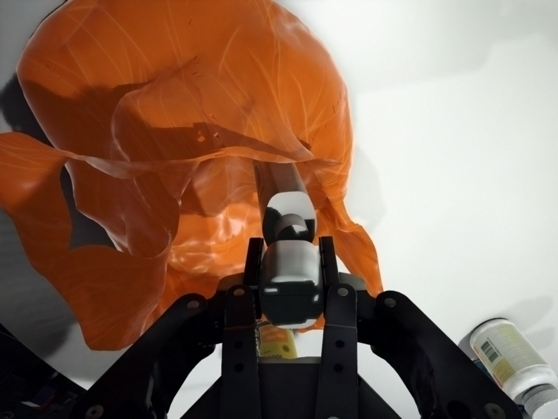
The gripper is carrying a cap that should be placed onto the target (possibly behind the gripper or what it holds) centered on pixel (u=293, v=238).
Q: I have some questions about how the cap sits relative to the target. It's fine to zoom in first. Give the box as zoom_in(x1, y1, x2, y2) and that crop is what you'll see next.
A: zoom_in(230, 200, 350, 320)
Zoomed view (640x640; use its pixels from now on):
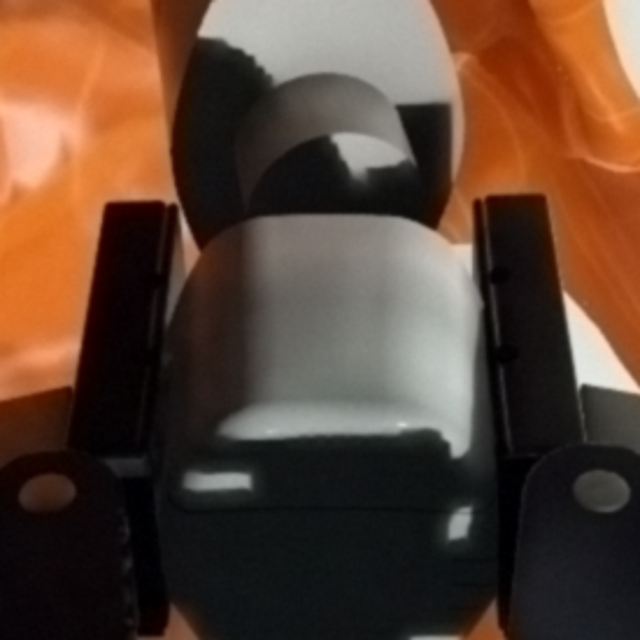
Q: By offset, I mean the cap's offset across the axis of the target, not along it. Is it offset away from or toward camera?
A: Away
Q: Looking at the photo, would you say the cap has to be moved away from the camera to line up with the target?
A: No
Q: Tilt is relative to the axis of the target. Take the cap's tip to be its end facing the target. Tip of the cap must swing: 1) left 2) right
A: 1
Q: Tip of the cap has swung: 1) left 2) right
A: 2
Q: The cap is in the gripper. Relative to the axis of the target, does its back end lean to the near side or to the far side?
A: Far side
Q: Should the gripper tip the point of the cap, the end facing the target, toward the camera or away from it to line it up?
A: Away from it
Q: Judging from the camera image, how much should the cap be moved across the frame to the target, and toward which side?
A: 5 mm toward the right
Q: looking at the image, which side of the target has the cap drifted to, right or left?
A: left
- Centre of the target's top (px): (336, 208)
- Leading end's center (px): (330, 367)
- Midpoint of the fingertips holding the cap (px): (331, 277)
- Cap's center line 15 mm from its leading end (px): (331, 508)
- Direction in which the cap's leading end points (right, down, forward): [0.02, -0.71, 0.70]
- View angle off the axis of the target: 37°
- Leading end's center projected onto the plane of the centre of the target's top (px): (301, 252)
